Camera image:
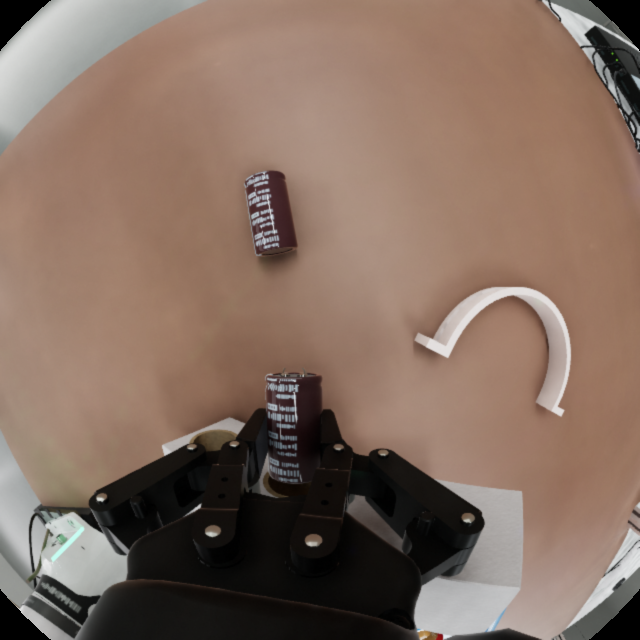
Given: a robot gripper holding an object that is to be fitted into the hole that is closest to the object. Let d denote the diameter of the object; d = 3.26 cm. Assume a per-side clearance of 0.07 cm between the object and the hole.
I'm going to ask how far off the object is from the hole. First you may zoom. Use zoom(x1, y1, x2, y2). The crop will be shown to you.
zoom(190, 340, 390, 540)
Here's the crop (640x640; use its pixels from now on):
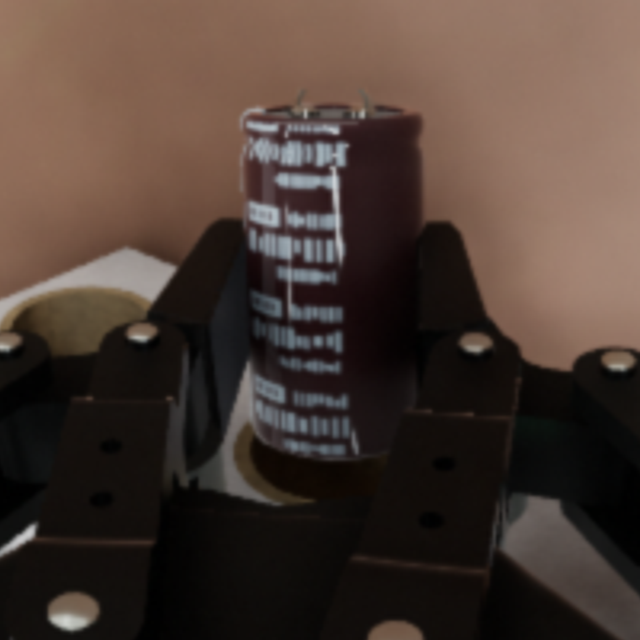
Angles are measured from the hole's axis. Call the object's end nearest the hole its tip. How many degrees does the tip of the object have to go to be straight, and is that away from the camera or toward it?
12°, away from the camera
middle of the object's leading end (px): [339, 425]
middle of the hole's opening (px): [339, 446]
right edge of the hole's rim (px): [428, 441]
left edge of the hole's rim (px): [249, 448]
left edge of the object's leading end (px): [252, 425]
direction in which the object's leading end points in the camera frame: [0.01, 1.00, -0.10]
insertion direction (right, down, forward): [0.01, 0.99, 0.11]
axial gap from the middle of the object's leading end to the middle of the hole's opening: 5.2 mm
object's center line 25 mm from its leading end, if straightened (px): [333, 314]
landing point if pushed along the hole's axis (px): [340, 446]
